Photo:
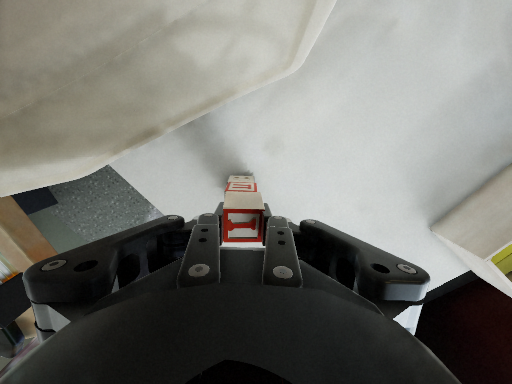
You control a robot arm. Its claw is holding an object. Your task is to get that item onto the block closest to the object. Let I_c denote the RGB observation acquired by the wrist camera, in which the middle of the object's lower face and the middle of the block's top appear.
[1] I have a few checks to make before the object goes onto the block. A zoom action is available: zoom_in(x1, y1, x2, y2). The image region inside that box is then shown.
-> zoom_in(200, 150, 300, 250)
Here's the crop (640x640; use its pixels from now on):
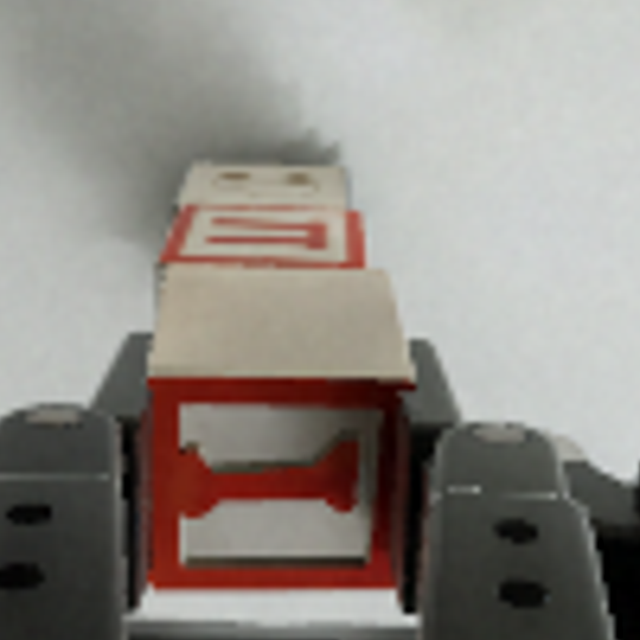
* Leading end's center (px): (275, 362)
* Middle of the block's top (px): (260, 363)
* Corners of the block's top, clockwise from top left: (153, 260), (371, 268), (360, 460), (155, 453)
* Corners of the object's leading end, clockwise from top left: (165, 261), (390, 266), (375, 453), (167, 451)
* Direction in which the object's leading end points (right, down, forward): [-0.08, -0.42, 0.90]
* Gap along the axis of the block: 5.1 mm
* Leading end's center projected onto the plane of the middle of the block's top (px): (276, 347)
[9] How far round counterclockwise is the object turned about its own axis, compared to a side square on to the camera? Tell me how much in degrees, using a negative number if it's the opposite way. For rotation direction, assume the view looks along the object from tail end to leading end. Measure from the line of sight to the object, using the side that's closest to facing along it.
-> -3
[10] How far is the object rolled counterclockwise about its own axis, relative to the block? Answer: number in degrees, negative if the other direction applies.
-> -1
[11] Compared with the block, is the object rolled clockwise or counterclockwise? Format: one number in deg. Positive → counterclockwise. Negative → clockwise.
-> -1
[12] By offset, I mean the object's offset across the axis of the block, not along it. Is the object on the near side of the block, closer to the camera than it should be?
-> Yes
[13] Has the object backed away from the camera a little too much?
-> No
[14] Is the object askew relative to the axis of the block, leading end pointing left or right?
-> Left
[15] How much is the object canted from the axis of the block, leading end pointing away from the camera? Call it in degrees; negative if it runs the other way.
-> -5
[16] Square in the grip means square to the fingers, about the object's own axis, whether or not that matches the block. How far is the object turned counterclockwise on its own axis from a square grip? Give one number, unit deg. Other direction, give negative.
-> 0
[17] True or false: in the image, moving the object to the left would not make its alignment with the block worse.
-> True
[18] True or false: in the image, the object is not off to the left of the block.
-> True
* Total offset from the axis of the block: 3.5 mm
